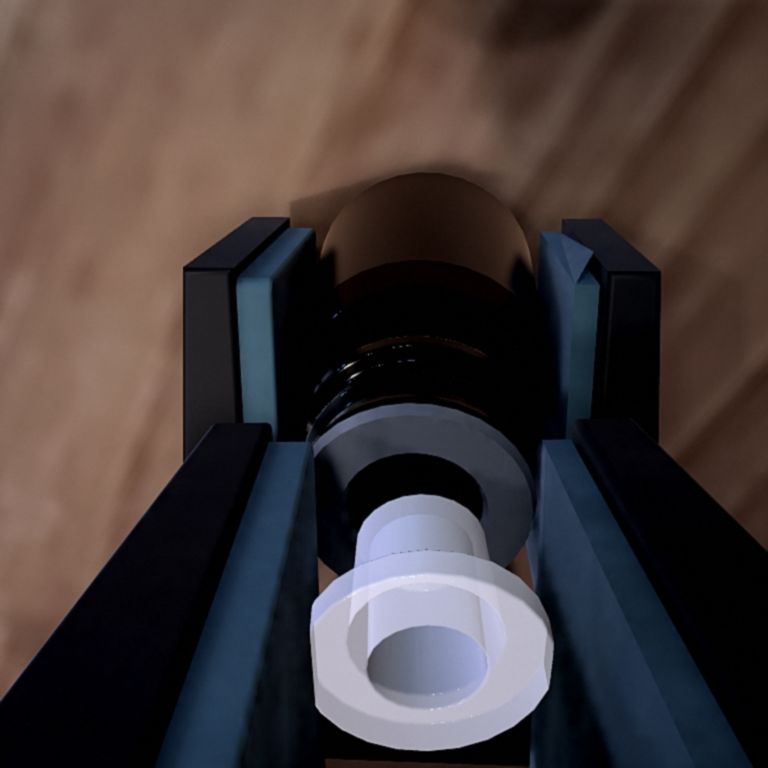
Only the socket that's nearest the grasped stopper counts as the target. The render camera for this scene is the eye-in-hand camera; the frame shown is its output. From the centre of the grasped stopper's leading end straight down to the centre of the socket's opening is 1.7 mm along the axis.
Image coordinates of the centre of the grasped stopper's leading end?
(420, 544)
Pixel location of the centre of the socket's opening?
(414, 513)
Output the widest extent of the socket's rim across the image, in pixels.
140
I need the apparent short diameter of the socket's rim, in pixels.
107
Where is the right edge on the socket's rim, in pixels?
(484, 516)
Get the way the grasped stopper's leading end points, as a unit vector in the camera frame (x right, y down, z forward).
[0.00, -0.52, 0.85]
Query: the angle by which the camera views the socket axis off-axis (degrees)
39
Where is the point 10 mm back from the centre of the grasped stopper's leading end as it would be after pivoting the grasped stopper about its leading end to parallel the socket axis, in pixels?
(417, 641)
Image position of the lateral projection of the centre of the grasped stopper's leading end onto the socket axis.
(413, 526)
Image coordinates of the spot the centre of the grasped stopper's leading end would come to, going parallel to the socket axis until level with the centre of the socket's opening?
(421, 529)
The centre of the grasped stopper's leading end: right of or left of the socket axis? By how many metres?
0.001 m right
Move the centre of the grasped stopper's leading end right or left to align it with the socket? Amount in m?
0.001 m left
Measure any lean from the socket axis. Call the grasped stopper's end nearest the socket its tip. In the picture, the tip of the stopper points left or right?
left
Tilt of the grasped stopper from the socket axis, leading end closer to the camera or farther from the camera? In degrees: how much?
0 degrees
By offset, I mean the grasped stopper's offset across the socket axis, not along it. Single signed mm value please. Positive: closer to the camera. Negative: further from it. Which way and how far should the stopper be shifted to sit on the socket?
2
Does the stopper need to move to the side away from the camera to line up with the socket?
No
